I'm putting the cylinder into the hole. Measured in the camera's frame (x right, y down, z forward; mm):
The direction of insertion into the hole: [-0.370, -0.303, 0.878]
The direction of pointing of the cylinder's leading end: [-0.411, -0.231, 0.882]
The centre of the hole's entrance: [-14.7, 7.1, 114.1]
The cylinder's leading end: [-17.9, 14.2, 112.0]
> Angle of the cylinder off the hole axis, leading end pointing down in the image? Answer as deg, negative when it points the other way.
4.0

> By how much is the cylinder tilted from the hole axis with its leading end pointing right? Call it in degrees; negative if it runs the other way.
-2.6

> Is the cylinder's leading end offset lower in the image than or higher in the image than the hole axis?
lower

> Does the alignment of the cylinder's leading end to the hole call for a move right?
yes
